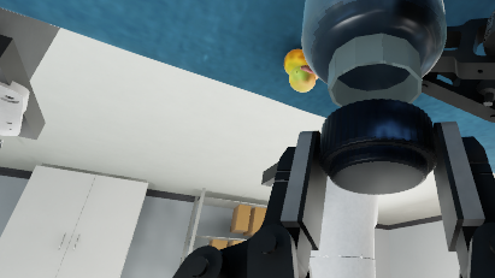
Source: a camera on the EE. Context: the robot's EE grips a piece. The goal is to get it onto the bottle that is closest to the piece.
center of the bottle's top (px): (374, 92)
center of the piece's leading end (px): (375, 130)
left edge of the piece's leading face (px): (322, 132)
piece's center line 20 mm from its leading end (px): (377, 179)
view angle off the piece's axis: 59°
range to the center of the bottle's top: 11.6 cm
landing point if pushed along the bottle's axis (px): (374, 101)
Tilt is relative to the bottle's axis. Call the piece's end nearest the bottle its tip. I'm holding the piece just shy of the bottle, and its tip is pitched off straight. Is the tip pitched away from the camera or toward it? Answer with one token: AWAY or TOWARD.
AWAY
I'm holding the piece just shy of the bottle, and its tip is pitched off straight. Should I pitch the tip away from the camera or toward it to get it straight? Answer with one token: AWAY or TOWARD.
TOWARD
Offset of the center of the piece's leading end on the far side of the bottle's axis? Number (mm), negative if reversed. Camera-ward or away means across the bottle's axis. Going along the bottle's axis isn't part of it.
6.4
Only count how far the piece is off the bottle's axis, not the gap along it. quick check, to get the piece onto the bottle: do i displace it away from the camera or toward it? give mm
toward the camera, 6.4 mm
